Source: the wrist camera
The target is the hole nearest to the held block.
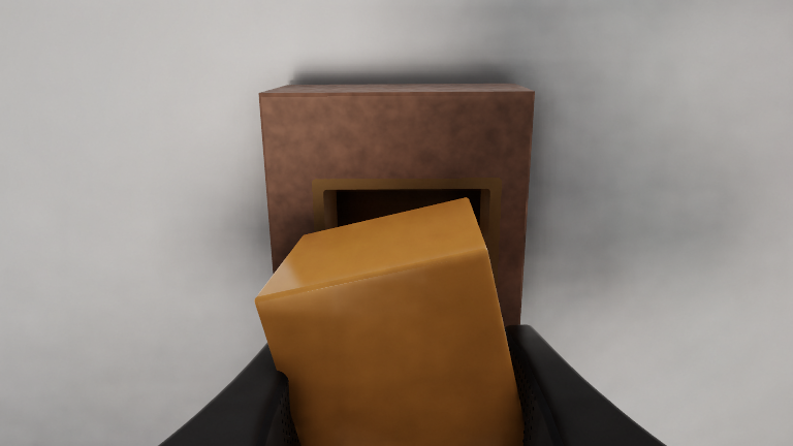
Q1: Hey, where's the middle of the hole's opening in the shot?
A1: [406, 266]
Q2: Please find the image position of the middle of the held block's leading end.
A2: [403, 294]
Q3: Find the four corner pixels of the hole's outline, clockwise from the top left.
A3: [322, 188], [490, 188], [484, 339], [330, 337]
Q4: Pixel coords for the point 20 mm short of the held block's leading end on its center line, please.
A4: [399, 330]
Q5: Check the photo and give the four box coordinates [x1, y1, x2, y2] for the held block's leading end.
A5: [301, 196, 501, 382]
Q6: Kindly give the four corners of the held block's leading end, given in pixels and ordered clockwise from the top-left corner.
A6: [301, 233], [468, 196], [501, 352], [344, 382]
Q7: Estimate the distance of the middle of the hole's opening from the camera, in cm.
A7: 14.4 cm
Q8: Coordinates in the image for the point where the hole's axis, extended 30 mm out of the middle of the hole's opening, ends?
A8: [402, 321]
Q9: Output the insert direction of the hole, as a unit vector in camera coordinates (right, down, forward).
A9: [0.04, -0.30, 0.95]
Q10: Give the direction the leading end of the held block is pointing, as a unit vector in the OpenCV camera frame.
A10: [0.05, -0.25, 0.97]
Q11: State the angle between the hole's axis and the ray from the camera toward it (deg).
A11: 22
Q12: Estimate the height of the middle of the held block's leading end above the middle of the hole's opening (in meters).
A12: 0.0094
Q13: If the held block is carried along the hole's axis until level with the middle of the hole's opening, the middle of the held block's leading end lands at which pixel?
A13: [404, 278]
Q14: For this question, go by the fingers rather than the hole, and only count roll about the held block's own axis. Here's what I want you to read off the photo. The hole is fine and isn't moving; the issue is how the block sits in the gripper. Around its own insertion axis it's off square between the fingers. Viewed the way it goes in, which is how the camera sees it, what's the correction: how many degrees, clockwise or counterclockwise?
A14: 14 degrees clockwise
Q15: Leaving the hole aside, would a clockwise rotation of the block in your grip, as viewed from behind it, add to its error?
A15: No
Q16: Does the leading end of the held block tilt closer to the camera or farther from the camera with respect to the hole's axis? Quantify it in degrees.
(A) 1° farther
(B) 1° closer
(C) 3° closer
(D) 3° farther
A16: D
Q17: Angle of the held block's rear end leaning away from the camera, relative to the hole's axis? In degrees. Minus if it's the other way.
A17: -3
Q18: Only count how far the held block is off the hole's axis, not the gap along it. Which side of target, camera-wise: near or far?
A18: Far.
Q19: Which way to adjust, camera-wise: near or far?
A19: Near.
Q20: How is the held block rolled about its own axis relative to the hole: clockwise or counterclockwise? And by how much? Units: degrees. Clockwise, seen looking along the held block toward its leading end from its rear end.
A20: 13° counterclockwise
